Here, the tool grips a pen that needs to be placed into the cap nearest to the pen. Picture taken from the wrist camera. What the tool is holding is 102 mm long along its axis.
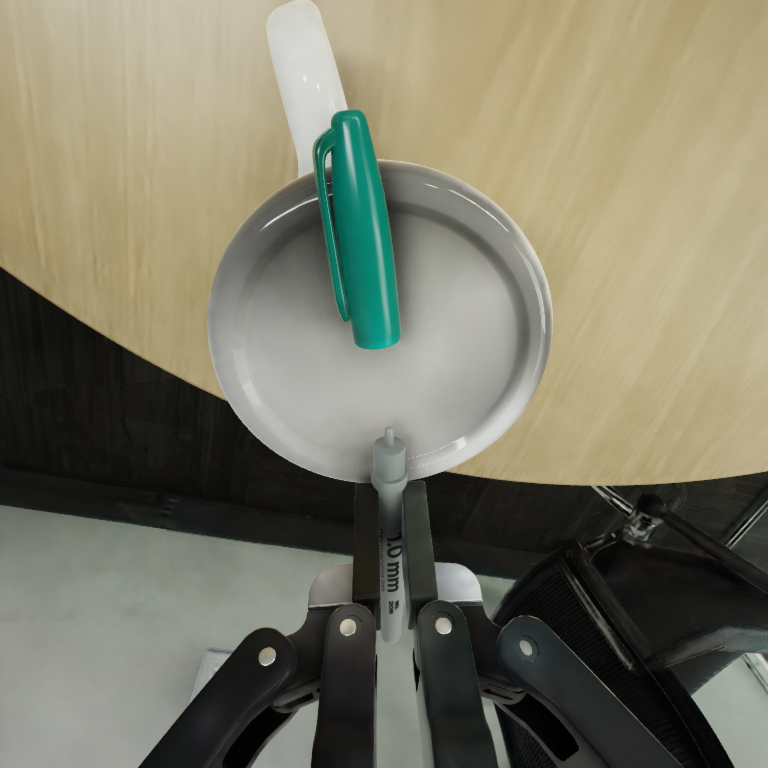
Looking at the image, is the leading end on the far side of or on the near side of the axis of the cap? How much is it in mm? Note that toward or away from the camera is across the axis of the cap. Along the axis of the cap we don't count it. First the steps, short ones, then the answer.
Leading end at (389, 427), cap at (377, 339)
Gap along the axis ≈ 28.2 mm
Pushed straight in, it lands at (377, 339)
Its miss has a component of 0.0 px to the near side
Scale that way ≈ 1.62 px/mm
Offset = 0.0 / 1.62 = 0.0 mm
Answer: 0.0 mm

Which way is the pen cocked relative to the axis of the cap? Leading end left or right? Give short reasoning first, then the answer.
Leading end at (389, 427)
50 mm back along its center line: (390, 546)
If it were straight, that would be at (405, 544)
The difference has a component of 15.3 px left
At about 2.9 px/mm, that's 15.3 / 2.9 = 5.3 mm
Its back end leans asin(5.3 / 50) = 6° that way, so its leading end points right
Answer: right
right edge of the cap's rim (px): (398, 336)
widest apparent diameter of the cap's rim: 42 px
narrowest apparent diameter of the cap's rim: 17 px
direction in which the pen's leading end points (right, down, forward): [-0.01, -0.87, -0.50]
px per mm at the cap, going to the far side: 1.6
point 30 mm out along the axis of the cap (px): (390, 432)
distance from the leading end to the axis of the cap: 0.2 mm
